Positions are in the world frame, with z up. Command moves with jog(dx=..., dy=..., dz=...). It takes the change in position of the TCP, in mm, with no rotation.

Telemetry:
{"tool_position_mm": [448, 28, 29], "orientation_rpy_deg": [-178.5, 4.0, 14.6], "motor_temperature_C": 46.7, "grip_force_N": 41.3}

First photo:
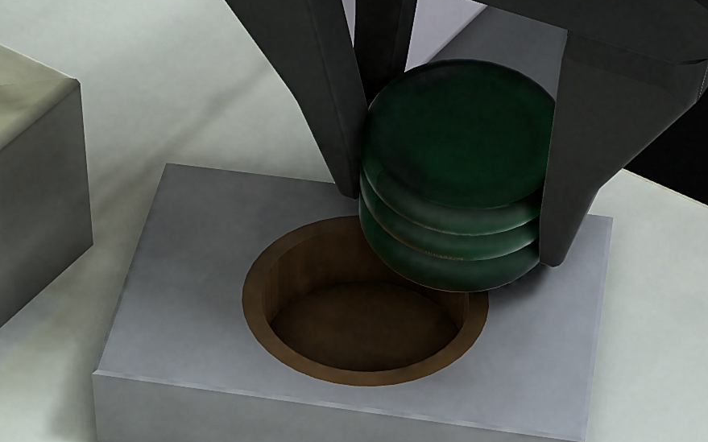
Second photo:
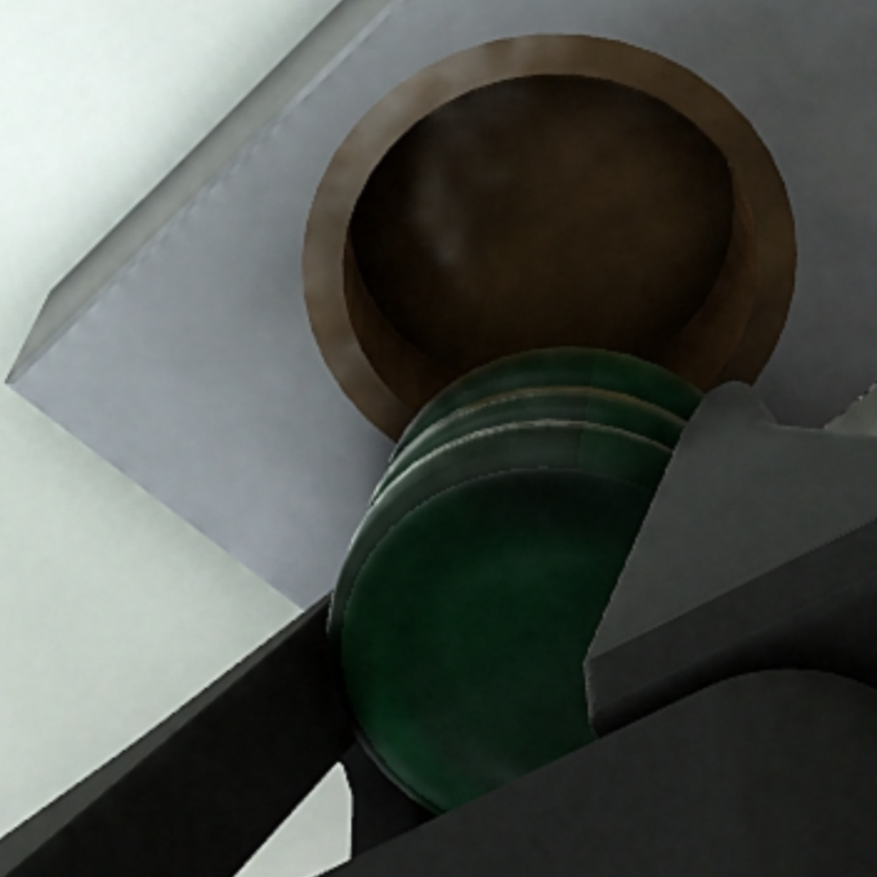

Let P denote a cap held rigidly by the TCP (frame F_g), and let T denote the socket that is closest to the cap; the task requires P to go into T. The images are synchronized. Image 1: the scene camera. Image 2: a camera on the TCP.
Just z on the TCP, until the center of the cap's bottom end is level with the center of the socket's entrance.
jog(dx=0, dy=0, dz=-7)
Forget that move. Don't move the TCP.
jog(dx=0, dy=0, dz=0)
